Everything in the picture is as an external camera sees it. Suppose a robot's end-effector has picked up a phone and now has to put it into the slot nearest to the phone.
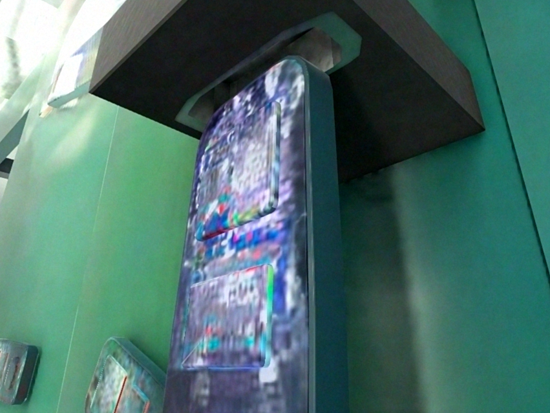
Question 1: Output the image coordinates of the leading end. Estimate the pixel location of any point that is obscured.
[259, 91]
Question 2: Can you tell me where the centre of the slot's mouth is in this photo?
[258, 85]
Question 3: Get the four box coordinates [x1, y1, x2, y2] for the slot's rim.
[188, 29, 341, 127]
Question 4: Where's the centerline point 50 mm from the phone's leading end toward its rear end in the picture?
[248, 284]
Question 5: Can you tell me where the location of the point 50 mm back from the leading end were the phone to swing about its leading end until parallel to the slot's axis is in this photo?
[257, 284]
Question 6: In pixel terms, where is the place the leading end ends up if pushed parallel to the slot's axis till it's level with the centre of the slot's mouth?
[259, 83]
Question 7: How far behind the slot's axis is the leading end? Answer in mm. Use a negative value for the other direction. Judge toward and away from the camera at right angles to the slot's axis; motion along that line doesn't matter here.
-0.9
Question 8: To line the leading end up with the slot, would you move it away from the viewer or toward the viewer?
away
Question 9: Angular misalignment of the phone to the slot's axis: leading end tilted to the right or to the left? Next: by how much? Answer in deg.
right, 2°
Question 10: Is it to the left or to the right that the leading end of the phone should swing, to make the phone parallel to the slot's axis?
left
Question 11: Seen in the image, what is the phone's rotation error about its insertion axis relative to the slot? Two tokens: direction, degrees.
anticlockwise 6
